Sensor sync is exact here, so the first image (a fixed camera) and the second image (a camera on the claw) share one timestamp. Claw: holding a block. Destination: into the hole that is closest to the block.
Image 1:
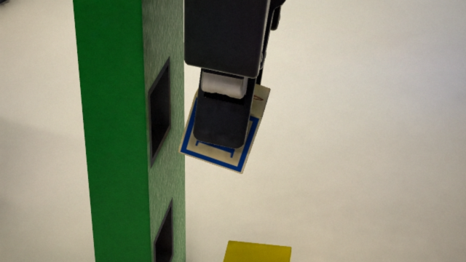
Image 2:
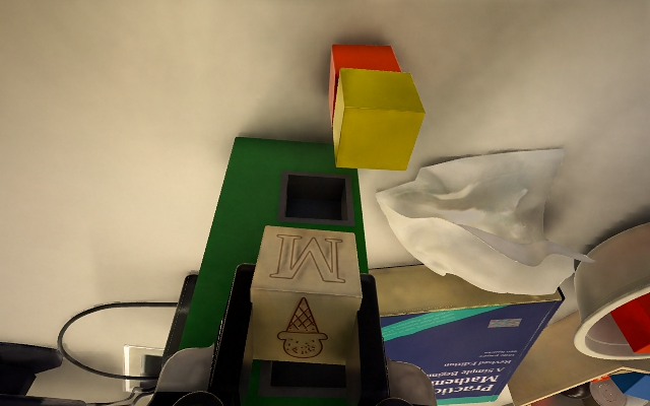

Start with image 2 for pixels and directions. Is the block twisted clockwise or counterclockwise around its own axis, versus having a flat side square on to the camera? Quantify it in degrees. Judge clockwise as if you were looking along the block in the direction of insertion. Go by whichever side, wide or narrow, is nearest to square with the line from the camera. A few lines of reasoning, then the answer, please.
Across its leading end, its midline runs from (257, 321) to (345, 327)
Square to the camera, that would run from (257, 320) to (345, 328)
So it's rolled about 2° counterclockwise
So: counterclockwise, 2°
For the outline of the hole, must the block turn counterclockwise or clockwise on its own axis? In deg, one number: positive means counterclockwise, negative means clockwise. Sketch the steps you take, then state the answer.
Across its leading end, its midline runs from (257, 321) to (345, 327)
Matched to the hole, that would run from (256, 322) to (345, 326)
So it's rolled about 2° clockwise
So: 2
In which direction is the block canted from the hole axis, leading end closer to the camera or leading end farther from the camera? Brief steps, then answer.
If it were straight, the block would be seen about 26° from end-on
It's seen about 41° from end-on
Its tail end leans 41 - 26 = 15° farther from the camera, so its leading end points closer to the camera
So: closer
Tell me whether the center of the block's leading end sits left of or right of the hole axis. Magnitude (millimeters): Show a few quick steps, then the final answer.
Leading end at (301, 324), hole at (314, 343)
Gap along the axis ≈ 13.4 mm
Pushed straight in, it lands at (299, 341)
Its miss has a component of 15.5 px left
Scale that way ≈ 2.75 px/mm
Offset = 15.5 / 2.75 = 5.6 mm
So: left, 5.6 mm
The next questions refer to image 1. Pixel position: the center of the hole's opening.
(160, 111)
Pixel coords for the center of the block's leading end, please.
(193, 109)
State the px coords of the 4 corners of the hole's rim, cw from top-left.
(168, 64), (169, 124), (152, 159), (150, 95)
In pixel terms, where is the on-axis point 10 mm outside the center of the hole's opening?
(182, 113)
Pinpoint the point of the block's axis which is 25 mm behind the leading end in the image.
(247, 127)
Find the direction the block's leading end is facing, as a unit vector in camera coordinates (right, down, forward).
[-0.95, -0.32, 0.01]
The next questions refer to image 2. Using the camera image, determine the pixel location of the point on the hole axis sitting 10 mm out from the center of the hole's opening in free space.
(317, 330)
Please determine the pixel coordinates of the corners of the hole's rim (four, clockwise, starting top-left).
(276, 303), (354, 306), (359, 388), (268, 386)
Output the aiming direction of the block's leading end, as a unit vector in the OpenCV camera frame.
[-0.11, 0.85, 0.52]
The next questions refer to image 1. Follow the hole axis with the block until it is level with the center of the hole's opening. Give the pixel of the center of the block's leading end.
(163, 106)
